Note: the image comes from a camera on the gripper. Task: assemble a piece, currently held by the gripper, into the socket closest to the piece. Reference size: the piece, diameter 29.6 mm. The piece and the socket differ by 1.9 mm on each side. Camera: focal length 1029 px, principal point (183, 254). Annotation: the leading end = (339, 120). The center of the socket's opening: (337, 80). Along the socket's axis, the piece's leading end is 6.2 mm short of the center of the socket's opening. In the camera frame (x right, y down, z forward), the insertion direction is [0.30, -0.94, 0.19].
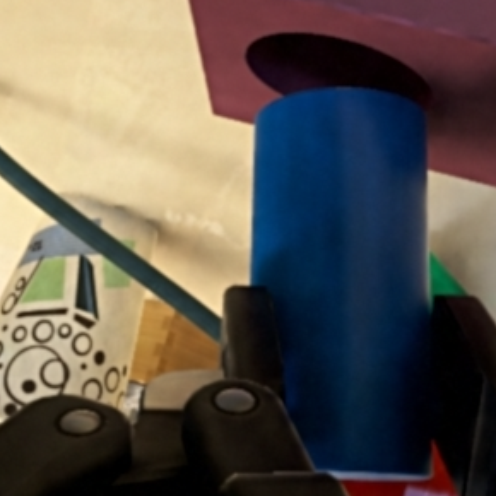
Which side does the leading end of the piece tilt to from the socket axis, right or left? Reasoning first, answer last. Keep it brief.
Leading end at (339, 120)
50 mm back along its center line: (338, 408)
If it were straight, that would be at (258, 395)
The difference has a component of 79.8 px right
At about 6.17 px/mm, that's 79.8 / 6.17 = 12.9 mm
Its tail end leans asin(12.9 / 50) = 15° that way, so its leading end points left
So: Left

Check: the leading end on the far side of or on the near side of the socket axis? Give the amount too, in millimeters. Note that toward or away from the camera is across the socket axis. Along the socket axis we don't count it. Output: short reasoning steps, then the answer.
Leading end at (339, 120), socket at (337, 80)
Gap along the axis ≈ 6.2 mm
Pushed straight in, it lands at (348, 87)
Its miss has a component of 4.5 px to the far side
Scale that way ≈ 2.24 px/mm
Offset = 4.5 / 2.24 = 2.0 mm
So: Far side, 2.0 mm

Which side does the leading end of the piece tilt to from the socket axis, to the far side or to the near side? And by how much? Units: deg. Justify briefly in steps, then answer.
If it were straight, the piece would be seen about 69° from end-on
It's seen about 68° from end-on
Its tail end leans 69 - 68 = 1° to the near side, so its leading end points to the far side
So: Far side, 1°

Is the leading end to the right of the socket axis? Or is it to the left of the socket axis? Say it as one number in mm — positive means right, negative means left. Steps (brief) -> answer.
Leading end at (339, 120), socket at (337, 80)
Gap along the axis ≈ 6.2 mm
Pushed straight in, it lands at (348, 87)
Its miss has a component of 13.3 px right
Scale that way ≈ 5.76 px/mm
Offset = 13.3 / 5.76 = 2.3 mm
So: 2.3

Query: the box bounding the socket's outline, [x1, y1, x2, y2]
[245, 32, 432, 121]

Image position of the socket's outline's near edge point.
(348, 39)

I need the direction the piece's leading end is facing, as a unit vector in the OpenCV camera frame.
[0.04, -0.97, 0.24]

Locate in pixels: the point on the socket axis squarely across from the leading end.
(327, 112)
